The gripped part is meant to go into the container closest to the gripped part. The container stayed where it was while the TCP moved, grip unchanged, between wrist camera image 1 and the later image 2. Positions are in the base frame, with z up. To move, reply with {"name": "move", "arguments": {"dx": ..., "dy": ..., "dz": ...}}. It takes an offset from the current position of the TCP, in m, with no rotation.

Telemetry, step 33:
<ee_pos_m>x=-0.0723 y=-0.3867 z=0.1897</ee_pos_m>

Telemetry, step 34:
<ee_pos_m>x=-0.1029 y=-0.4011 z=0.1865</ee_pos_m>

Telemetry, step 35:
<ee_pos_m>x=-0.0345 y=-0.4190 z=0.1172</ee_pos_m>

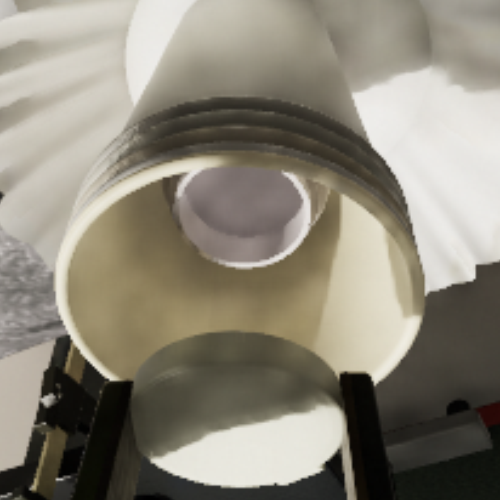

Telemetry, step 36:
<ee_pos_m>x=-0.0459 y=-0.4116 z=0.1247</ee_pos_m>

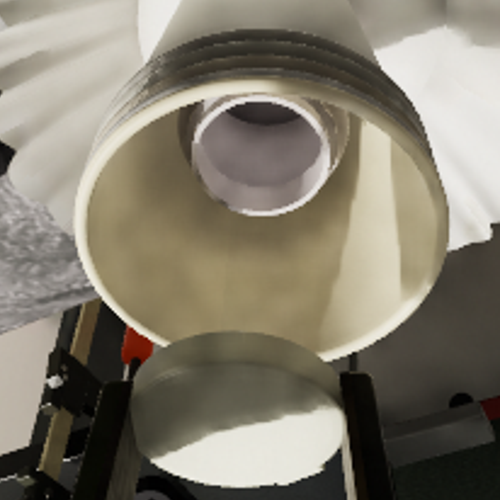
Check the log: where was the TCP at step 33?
x=-0.0723 y=-0.3867 z=0.1897
